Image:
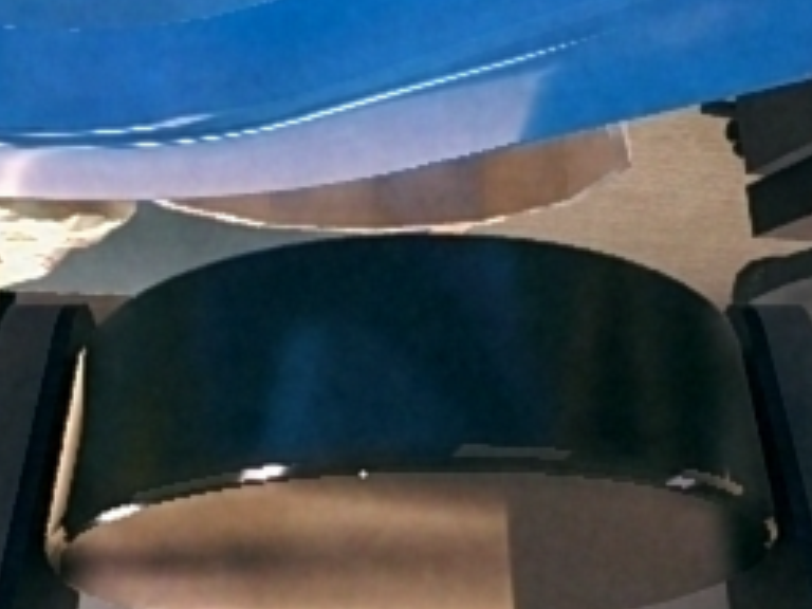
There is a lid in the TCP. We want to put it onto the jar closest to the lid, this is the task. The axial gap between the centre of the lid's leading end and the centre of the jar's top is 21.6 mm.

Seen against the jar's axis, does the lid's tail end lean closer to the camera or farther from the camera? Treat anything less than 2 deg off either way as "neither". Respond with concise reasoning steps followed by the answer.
If it were straight, the lid would be seen about 84° from end-on
It's seen about 70° from end-on
Its tail end leans 84 - 70 = 14° closer to the camera, so its leading end points farther from the camera
Answer: Closer
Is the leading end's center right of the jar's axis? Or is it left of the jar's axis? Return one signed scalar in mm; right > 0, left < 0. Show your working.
Leading end at (412, 376), jar at (368, 169)
Gap along the axis ≈ 21.6 mm
Pushed straight on, it lands at (411, 168)
Its miss has a component of 42.4 px right
Scale that way ≈ 9.16 px/mm
Offset = 42.4 / 9.16 = 4.6 mm
Answer: 4.6
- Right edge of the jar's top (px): (627, 168)
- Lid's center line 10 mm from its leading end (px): (414, 482)
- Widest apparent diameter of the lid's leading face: 654 px
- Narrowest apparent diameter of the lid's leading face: 243 px
